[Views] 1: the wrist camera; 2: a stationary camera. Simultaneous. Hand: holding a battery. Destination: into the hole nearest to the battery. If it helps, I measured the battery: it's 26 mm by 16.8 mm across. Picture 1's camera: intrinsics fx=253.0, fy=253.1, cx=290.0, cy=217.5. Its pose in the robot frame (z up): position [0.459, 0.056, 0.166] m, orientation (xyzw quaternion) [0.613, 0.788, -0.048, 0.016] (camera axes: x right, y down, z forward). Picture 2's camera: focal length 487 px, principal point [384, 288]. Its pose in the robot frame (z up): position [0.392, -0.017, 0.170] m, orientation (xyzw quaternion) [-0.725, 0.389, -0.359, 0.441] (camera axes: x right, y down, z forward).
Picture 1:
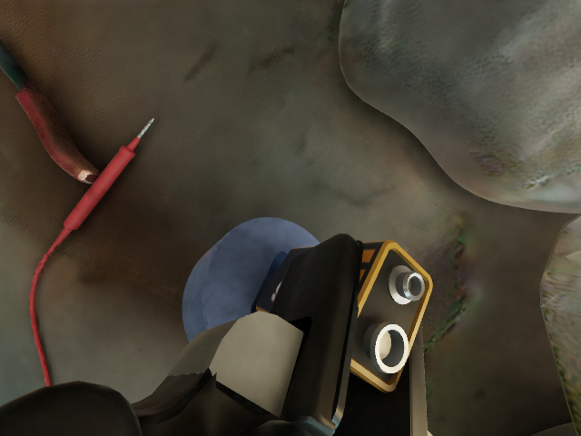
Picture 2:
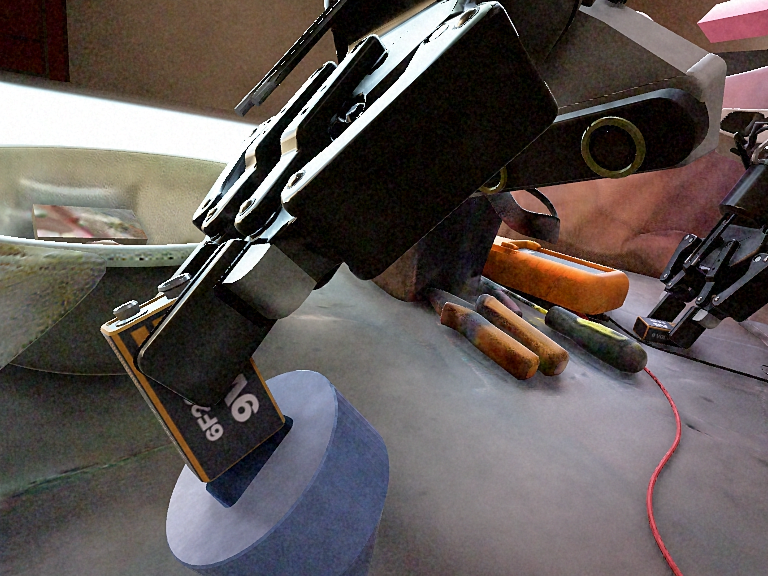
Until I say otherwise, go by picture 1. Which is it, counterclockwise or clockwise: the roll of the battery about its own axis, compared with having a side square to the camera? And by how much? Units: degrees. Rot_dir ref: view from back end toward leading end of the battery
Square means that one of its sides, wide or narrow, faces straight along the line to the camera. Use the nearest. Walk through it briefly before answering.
Across its leading end, its midline runs from [271, 322] to [309, 258]
Square to the camera, that would run from [282, 327] to [299, 252]
So it's rolled about 21° clockwise
Answer: 21° clockwise
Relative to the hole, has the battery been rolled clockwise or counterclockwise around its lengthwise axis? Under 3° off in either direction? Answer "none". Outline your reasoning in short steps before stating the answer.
Across its leading end, its midline runs from [271, 322] to [309, 258]
Matched to the hole, that would run from [272, 323] to [308, 257]
So it's rolled about 2° clockwise
Answer: none
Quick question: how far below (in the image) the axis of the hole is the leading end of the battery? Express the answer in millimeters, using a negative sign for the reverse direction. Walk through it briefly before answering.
Leading end at [291, 288], hole at [284, 291]
Gap along the axis ≈ 5.2 mm
Pushed straight in, it lands at [283, 290]
Its miss has a component of 0.7 px up in the image
Scale that way ≈ 2.81 px/mm
Offset = 0.7 / 2.81 = 0.2 mm
Answer: -0.2
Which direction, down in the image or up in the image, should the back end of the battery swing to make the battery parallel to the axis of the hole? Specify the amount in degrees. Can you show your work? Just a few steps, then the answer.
Leading end at [291, 288]
30 mm back along its center line: [344, 301]
If it were straight, that would be at [353, 269]
The difference has a component of 27.2 px down in the image
At about 4.09 px/mm, that's 27.2 / 4.09 = 6.7 mm
Its back end leans asin(6.7 / 30) = 13° that way, so its leading end points up in the image
Answer: 13° up
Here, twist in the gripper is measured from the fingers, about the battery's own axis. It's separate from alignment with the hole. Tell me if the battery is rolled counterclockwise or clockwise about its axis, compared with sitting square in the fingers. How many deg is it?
2° counterclockwise
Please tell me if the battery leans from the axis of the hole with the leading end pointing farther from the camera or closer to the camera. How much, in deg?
11° farther
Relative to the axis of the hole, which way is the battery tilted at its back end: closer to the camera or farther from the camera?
Closer
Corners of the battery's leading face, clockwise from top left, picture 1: [293, 244], [325, 271], [289, 335], [251, 308]
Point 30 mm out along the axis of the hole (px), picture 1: [341, 274]
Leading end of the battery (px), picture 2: [238, 444]
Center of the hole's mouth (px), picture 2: [249, 454]
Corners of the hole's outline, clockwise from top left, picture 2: [266, 406], [297, 420], [229, 511], [202, 486]
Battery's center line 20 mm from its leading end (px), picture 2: [203, 385]
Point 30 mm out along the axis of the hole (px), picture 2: [170, 390]
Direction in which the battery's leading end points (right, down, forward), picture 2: [0.36, 0.88, 0.32]
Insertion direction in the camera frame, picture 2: [0.53, 0.70, 0.48]
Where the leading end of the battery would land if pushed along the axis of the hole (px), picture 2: [250, 454]
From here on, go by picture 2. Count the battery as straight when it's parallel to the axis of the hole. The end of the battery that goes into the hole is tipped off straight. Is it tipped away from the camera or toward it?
toward
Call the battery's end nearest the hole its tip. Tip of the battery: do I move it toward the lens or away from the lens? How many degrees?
Away from the lens, 2°
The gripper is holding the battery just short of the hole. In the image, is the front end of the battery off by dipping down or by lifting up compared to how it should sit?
down
